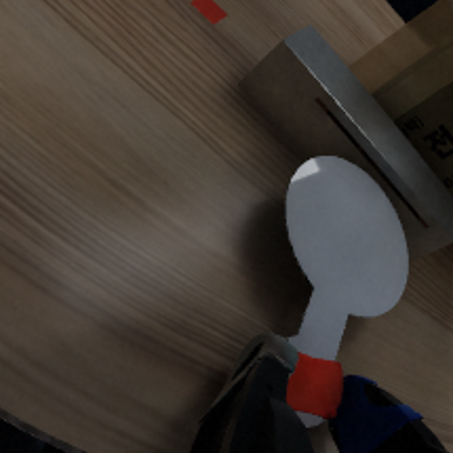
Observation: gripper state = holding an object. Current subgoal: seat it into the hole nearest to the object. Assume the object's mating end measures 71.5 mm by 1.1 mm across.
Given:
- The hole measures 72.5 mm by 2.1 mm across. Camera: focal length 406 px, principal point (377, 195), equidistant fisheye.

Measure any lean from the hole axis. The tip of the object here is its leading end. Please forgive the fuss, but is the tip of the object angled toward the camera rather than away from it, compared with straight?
Yes
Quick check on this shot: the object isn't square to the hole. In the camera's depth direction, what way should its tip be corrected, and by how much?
Away from the camera, 9°
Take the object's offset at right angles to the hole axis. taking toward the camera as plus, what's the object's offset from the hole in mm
-3 mm
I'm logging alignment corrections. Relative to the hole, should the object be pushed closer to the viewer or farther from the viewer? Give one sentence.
It should be pushed closer to the viewer.
